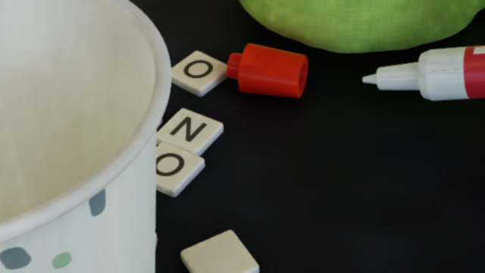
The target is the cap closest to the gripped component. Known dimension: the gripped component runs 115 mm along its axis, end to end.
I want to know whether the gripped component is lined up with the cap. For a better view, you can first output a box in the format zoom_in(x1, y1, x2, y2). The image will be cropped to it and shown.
zoom_in(240, 0, 470, 230)
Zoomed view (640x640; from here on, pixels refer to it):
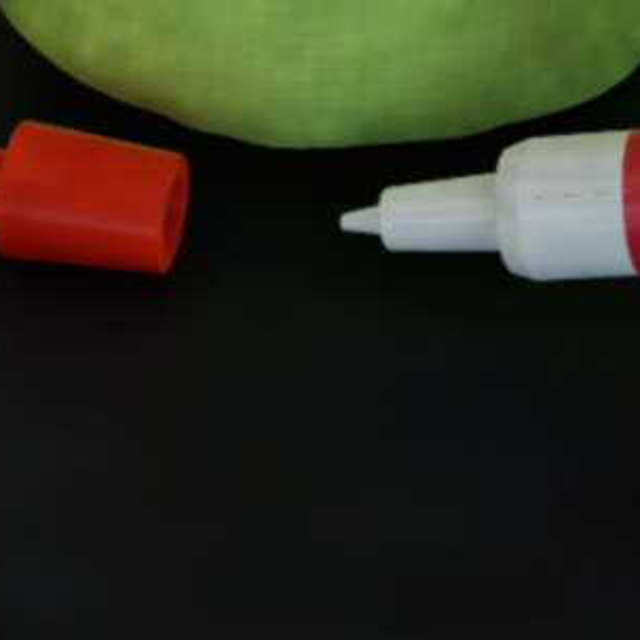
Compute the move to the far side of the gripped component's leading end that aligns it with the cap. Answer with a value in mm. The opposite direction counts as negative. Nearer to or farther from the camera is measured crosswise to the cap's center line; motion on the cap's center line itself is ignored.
3
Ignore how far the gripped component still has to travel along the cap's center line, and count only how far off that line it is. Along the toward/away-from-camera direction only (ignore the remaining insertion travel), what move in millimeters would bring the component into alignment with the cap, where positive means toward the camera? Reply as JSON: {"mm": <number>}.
{"mm": -3}
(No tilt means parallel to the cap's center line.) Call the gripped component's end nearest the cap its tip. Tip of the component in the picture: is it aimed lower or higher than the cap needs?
lower
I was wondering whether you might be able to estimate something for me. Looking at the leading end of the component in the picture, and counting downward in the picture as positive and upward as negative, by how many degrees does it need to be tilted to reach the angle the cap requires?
-12°
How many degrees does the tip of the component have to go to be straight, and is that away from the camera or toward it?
10°, toward the camera
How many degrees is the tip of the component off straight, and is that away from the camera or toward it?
10°, away from the camera
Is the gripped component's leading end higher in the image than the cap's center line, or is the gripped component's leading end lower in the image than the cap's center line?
Higher
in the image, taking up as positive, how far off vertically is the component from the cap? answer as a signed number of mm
+2 mm
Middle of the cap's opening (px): [173, 214]
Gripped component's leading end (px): [342, 222]
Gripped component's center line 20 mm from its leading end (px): [493, 212]
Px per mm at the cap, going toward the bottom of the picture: 7.5
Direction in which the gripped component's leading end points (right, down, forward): [-0.90, 0.04, 0.43]
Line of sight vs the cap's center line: 78 degrees
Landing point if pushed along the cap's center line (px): [172, 195]
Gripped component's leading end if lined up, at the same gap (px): [341, 241]
